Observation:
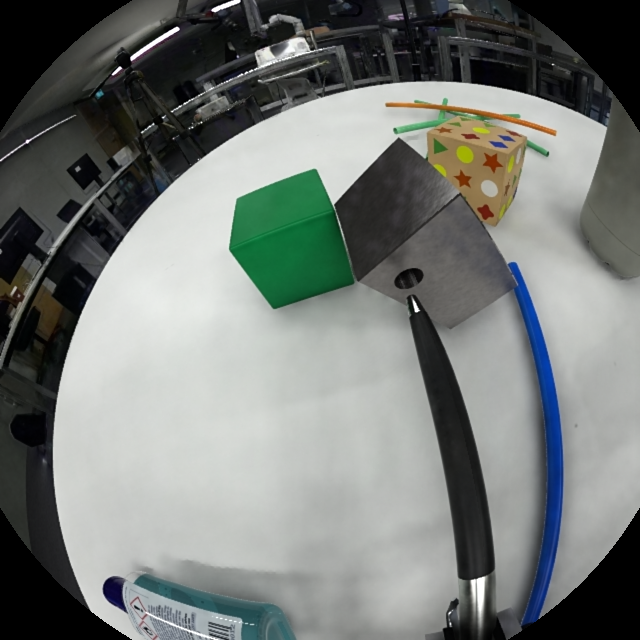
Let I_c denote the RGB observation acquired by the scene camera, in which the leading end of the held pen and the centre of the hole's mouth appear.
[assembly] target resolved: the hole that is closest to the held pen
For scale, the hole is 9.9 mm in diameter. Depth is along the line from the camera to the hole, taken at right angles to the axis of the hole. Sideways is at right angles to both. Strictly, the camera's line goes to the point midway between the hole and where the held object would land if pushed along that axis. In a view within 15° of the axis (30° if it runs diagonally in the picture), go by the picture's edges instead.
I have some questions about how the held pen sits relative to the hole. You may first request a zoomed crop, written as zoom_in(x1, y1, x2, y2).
zoom_in(320, 200, 500, 380)
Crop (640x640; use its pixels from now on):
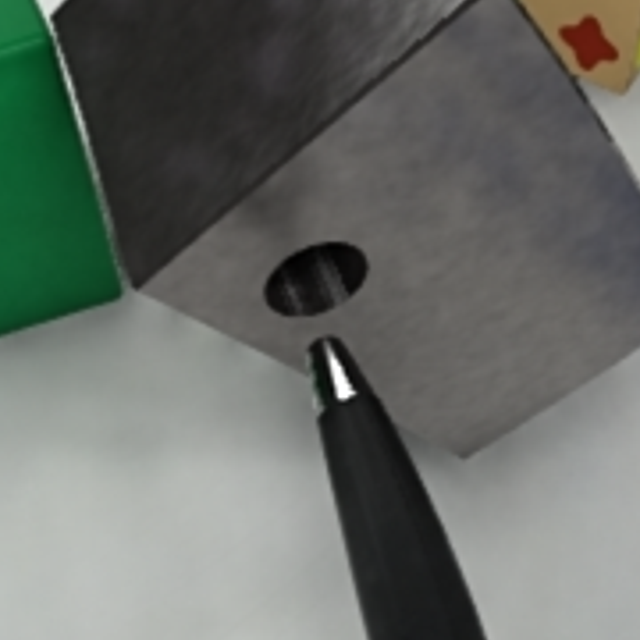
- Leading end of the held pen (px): [322, 344]
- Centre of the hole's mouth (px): [316, 281]
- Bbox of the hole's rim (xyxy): [264, 241, 368, 317]
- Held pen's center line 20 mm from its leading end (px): [400, 560]
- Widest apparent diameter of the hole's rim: 110 px
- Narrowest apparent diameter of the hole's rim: 67 px
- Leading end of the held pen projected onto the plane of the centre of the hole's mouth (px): [297, 284]
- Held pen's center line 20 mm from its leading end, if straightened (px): [401, 561]
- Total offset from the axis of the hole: 2 mm
